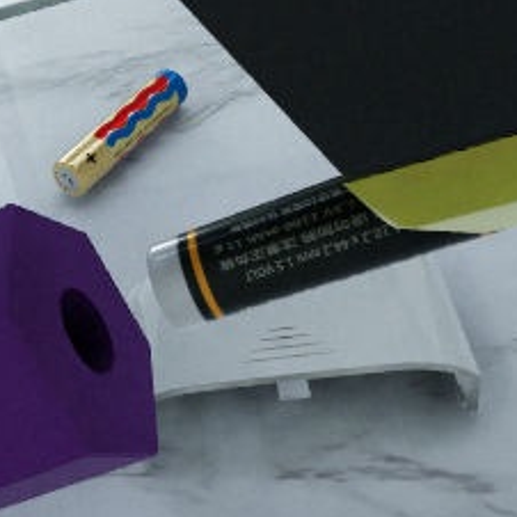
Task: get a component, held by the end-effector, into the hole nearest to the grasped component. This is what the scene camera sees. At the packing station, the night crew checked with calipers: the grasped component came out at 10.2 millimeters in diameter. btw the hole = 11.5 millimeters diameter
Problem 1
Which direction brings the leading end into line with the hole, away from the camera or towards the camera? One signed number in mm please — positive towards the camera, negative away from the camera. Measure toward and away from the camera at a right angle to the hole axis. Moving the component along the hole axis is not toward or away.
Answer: -1.7

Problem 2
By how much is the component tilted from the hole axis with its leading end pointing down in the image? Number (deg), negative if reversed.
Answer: -6

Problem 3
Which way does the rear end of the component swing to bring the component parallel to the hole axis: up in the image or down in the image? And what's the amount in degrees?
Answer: 6 degrees up

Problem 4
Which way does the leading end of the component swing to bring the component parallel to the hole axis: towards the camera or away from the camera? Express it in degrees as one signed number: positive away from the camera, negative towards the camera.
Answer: 5

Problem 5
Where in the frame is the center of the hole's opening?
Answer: (88, 330)

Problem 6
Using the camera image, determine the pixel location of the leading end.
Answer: (161, 289)

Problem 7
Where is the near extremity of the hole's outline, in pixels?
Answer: (69, 339)

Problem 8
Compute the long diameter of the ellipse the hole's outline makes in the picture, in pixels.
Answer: 96

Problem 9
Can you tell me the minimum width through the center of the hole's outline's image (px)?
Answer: 39

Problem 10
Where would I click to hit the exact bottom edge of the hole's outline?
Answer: (108, 374)

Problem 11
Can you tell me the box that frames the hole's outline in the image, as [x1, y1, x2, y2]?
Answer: [60, 287, 114, 375]

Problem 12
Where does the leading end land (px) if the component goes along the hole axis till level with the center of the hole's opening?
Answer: (79, 327)

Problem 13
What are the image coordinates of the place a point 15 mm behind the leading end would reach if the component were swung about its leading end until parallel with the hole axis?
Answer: (291, 229)
